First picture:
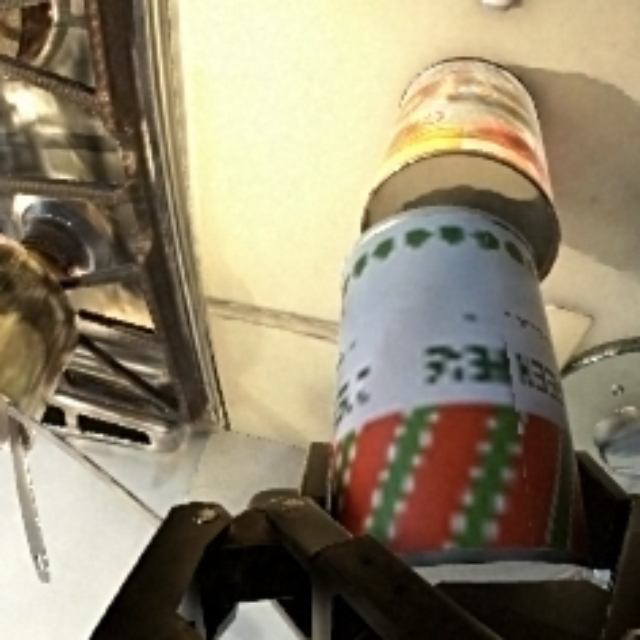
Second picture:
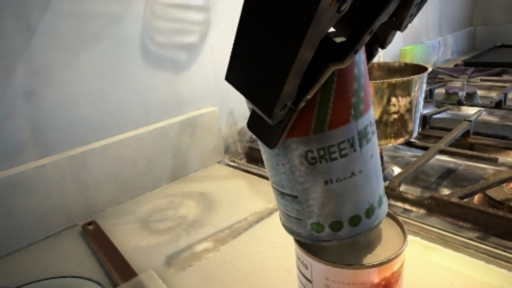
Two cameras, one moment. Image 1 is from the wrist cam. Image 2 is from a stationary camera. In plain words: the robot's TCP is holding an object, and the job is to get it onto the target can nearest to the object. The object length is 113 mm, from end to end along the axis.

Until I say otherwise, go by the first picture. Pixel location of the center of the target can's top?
(459, 241)
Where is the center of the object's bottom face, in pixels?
(439, 282)
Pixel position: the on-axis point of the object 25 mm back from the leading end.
(443, 334)
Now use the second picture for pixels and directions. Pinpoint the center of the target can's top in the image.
(347, 227)
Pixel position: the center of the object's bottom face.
(331, 207)
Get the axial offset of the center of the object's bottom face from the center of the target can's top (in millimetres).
8
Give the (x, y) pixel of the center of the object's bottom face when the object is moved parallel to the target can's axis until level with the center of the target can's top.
(332, 217)
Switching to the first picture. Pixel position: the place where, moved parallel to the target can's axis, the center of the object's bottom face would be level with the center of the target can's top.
(441, 268)
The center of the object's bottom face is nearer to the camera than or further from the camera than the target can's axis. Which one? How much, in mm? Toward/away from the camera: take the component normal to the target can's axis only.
15 mm further
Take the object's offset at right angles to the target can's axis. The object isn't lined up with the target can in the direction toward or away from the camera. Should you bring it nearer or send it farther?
Nearer
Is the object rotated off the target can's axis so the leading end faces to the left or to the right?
Left
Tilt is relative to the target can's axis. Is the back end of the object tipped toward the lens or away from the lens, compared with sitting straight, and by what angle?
Away from the lens, 4.8°
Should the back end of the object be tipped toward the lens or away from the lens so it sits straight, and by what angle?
Toward the lens, 4.8°
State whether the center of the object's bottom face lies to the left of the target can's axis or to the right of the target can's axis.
Left
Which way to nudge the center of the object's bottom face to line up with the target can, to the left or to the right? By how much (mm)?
6 mm right
